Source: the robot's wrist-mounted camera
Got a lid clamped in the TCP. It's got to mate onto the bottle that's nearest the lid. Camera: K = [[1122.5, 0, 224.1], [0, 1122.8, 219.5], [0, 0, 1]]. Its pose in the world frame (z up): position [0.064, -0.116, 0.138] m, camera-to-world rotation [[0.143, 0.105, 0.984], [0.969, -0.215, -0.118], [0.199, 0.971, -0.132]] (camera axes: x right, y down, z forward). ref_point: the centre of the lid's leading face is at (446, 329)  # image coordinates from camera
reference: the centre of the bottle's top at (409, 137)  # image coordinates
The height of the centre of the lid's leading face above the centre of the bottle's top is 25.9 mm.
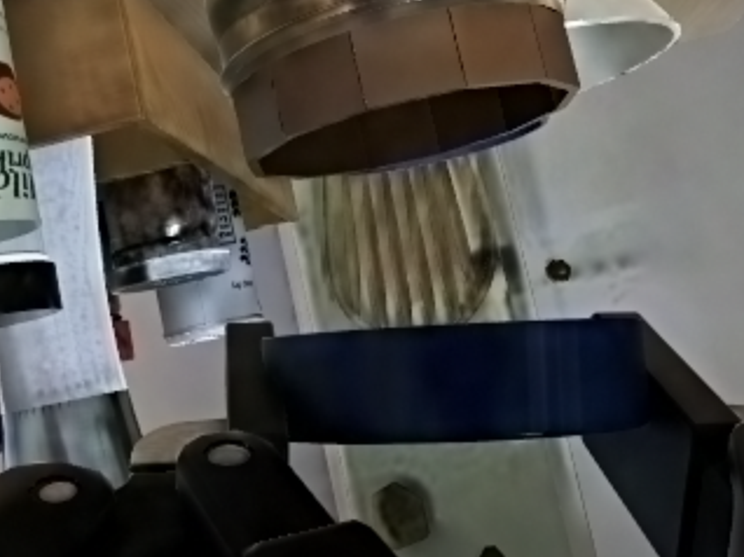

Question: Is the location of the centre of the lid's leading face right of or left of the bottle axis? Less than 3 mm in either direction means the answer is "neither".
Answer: neither
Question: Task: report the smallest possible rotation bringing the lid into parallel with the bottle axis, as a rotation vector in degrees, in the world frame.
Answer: [-9, 1, 0]
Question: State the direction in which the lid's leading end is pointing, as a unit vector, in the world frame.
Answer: [0.02, 0.15, -0.99]
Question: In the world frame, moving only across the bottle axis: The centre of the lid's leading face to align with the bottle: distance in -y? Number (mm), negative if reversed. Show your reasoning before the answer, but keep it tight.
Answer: Move right ≈ 1.0 mm, along [-0.05, 1.00, 0.00]
Move away from the camera ≈ -7.5 mm, along [1.00, 0.05, 0.00]
y: 1.0 × 1.0 + -7.5 × 0.05 = 0.6 mm
Final answer: -0.6
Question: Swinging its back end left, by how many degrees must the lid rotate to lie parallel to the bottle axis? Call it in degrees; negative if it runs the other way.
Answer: -9
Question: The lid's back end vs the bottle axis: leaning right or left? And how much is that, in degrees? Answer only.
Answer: left, 9°
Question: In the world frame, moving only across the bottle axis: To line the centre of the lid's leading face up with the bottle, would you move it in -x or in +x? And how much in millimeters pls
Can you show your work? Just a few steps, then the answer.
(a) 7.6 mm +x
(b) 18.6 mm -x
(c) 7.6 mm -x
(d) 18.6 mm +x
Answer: Move right ≈ 1.0 mm, along [-0.05, 1.00, 0.00]
Move away from the camera ≈ -7.5 mm, along [1.00, 0.05, 0.00]
x: 1.0 × -0.05 + -7.5 × 1.0 = -7.6 mm
Final answer: c
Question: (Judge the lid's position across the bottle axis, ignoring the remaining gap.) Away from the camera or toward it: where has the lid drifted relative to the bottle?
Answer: Away from it
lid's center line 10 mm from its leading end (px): (451, 403)
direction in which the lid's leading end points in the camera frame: [-0.05, -0.99, 0.13]
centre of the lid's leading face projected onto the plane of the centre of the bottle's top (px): (404, 147)
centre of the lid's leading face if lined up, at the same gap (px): (453, 328)
